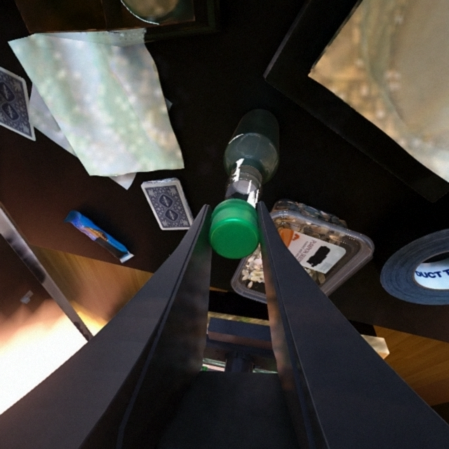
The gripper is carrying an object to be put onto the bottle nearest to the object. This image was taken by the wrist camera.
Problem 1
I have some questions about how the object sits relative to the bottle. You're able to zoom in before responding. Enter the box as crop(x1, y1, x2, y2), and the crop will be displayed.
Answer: crop(180, 170, 280, 270)
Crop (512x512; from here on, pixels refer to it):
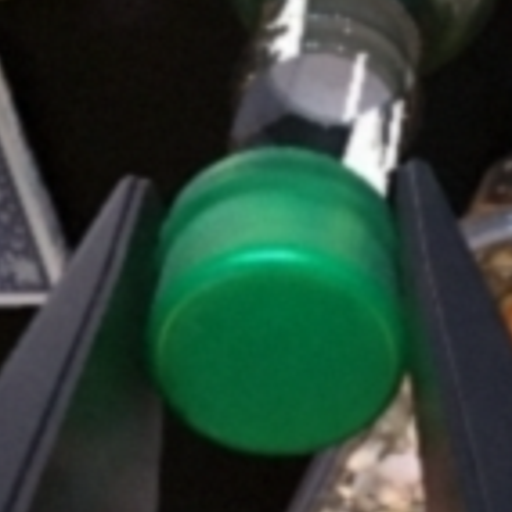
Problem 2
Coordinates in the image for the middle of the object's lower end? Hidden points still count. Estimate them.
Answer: [280, 251]
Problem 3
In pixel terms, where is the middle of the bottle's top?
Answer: [306, 178]
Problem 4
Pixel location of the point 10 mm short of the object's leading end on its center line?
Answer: [278, 304]
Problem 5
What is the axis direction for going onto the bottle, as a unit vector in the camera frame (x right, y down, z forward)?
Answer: [0.19, -0.62, 0.76]
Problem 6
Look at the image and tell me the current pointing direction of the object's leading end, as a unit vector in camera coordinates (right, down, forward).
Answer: [0.07, -0.56, 0.83]
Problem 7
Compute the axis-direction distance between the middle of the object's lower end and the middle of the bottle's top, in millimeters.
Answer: 17.8
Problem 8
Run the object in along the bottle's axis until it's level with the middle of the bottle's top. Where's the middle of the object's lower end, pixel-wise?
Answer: [303, 162]
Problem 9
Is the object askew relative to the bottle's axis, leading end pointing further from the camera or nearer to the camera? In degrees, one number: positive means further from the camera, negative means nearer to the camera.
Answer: 7
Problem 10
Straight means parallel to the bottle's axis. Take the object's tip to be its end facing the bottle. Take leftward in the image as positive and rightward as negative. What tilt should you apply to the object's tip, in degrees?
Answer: -6°
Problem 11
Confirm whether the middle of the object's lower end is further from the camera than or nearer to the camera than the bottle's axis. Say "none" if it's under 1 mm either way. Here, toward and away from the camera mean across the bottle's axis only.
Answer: Nearer
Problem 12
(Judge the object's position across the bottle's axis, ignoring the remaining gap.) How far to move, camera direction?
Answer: 2.2 mm away from the camera.
